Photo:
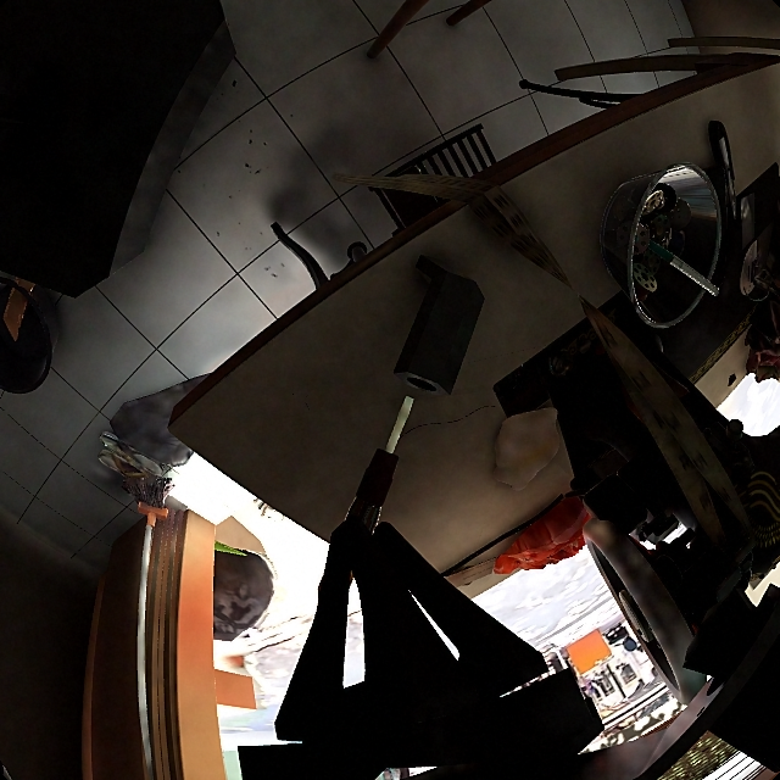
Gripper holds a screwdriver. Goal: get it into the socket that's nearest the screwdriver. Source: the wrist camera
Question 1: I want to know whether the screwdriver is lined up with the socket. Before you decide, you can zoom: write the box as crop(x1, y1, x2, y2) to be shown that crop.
crop(310, 350, 490, 530)
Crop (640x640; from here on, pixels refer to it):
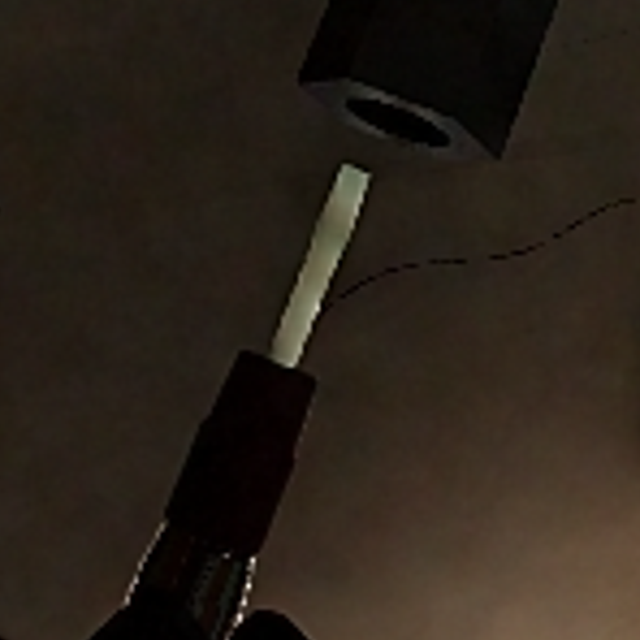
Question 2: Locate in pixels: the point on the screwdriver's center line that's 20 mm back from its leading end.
(287, 345)
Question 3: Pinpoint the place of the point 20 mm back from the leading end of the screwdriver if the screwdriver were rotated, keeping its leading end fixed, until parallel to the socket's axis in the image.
(286, 344)
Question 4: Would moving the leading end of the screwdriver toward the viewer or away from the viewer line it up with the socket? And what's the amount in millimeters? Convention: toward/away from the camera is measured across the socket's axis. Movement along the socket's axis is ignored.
2 mm toward
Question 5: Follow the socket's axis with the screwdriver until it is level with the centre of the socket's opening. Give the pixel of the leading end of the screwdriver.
(377, 118)
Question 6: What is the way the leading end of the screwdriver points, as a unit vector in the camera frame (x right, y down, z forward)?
[0.37, -0.92, 0.12]
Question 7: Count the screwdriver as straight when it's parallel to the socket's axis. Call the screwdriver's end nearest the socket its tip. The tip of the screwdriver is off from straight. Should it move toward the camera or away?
away
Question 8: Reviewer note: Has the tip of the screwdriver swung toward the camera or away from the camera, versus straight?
The tip has swung 4° toward the camera.
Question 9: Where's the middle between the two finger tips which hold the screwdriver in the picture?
(181, 628)
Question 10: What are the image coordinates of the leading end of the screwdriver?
(357, 169)
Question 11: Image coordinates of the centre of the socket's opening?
(397, 122)
